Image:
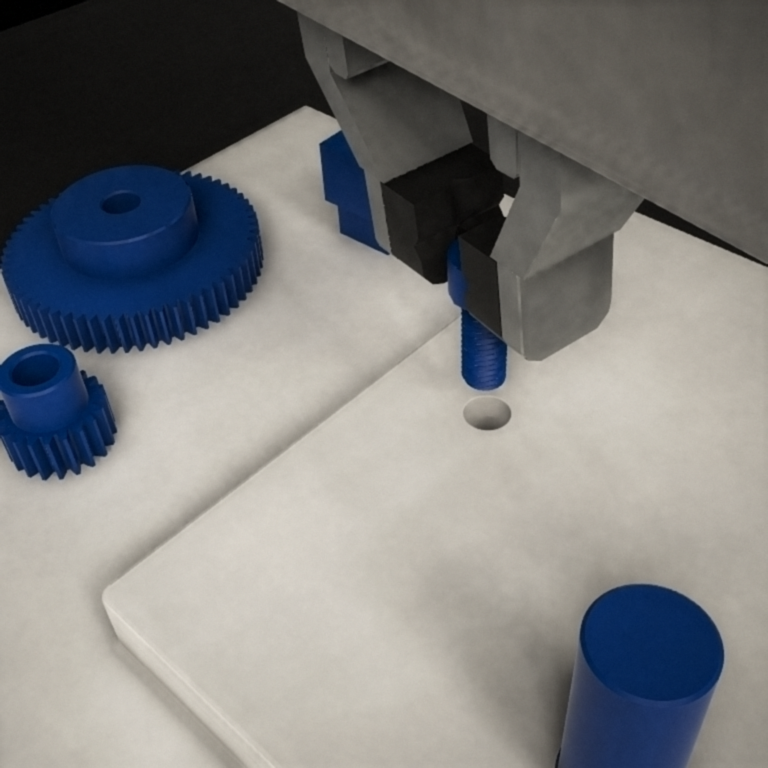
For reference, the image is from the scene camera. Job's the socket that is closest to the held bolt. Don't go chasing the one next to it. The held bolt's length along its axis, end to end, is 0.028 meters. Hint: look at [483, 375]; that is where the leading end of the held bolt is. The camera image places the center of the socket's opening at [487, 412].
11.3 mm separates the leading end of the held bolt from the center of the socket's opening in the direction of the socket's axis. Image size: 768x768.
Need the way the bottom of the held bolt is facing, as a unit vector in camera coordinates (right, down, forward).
[0.06, 0.70, 0.71]

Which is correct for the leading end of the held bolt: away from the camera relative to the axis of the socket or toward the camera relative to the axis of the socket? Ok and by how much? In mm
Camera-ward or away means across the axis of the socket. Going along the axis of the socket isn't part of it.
Toward, 1.6 mm

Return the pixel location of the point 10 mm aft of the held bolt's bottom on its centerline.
[484, 335]

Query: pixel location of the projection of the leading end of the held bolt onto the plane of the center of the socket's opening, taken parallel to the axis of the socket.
[482, 418]

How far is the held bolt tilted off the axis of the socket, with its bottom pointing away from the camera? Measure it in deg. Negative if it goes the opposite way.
1.3

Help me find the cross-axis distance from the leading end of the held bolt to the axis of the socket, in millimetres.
1.8 mm
